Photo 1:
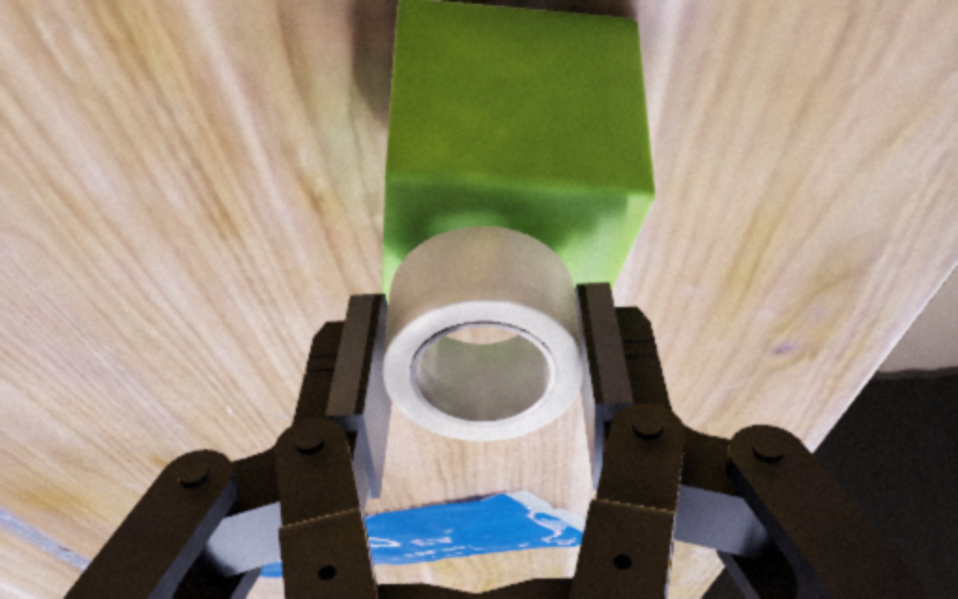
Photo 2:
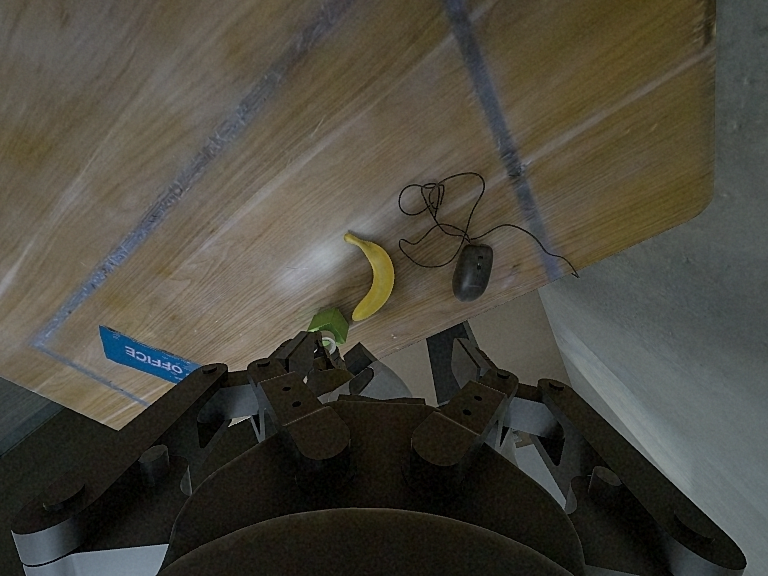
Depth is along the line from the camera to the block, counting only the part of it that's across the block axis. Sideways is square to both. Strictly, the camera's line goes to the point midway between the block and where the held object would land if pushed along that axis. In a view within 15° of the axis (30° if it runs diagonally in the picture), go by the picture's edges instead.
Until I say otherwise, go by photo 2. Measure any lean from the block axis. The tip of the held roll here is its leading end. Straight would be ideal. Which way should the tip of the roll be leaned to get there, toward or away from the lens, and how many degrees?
Toward the lens, 15°

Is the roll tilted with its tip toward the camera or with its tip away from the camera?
It's tilted 15° with its tip away from the camera.

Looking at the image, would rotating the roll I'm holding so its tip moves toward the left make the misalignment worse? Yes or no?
Yes

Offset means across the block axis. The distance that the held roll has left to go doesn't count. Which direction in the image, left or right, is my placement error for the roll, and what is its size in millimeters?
Left, 2 mm

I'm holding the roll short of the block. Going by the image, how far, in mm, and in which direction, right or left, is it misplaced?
2 mm, left

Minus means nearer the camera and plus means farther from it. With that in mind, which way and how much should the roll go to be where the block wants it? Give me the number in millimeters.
+5 mm

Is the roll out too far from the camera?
No
